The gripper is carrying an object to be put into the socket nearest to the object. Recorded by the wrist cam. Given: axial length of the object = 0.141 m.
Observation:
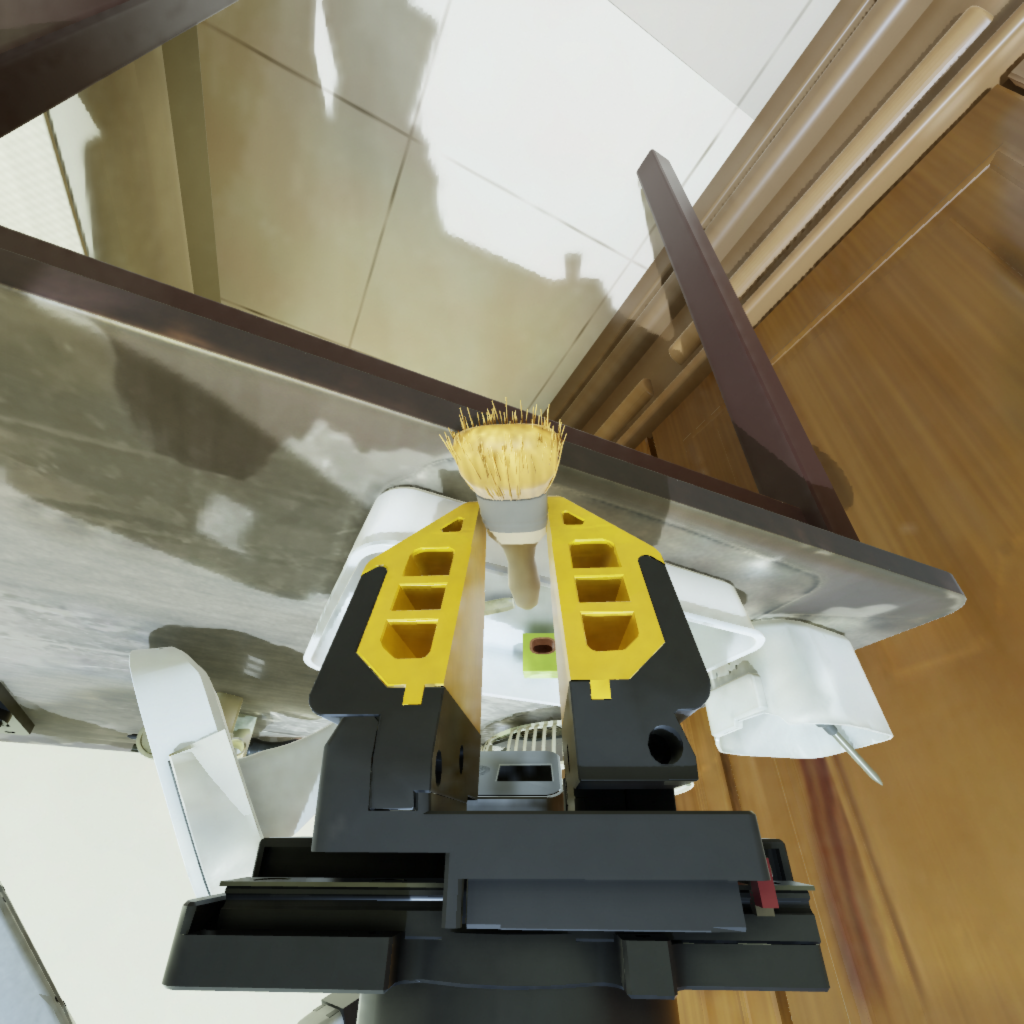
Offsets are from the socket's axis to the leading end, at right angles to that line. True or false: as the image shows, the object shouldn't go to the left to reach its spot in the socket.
True
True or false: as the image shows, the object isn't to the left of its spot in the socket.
False
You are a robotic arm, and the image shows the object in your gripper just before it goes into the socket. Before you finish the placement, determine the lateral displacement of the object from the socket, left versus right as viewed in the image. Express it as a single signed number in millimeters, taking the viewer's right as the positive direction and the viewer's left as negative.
-7.5 mm
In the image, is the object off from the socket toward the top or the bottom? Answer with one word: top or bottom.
bottom
